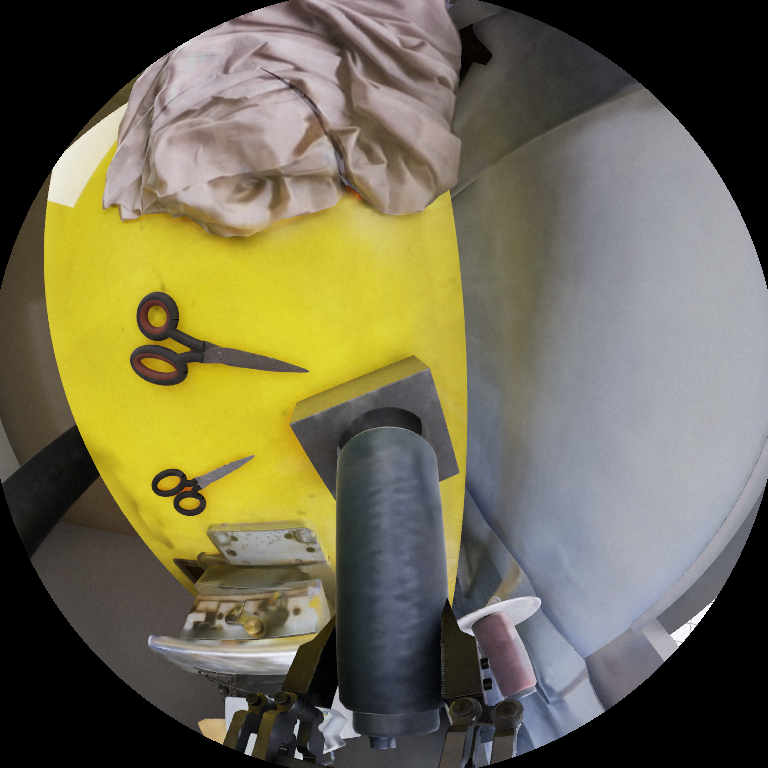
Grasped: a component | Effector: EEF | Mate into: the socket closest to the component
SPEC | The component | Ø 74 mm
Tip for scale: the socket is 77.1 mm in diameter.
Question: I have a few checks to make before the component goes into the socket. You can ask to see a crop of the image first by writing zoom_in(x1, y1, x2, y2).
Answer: zoom_in(170, 298, 640, 768)
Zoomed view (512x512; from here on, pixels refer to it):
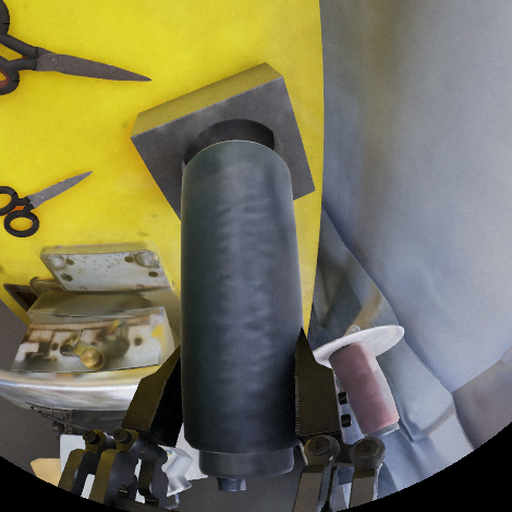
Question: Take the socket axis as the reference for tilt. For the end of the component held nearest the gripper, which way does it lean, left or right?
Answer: left
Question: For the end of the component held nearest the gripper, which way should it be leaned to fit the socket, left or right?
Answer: right
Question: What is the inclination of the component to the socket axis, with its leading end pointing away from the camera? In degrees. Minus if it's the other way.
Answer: -7
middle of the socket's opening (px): (234, 166)
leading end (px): (236, 179)
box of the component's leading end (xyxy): [185, 138, 286, 211]
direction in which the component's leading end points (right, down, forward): [-0.01, -0.47, 0.88]
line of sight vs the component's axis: 45°
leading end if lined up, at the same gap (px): (238, 179)
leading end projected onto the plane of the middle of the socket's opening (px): (232, 167)
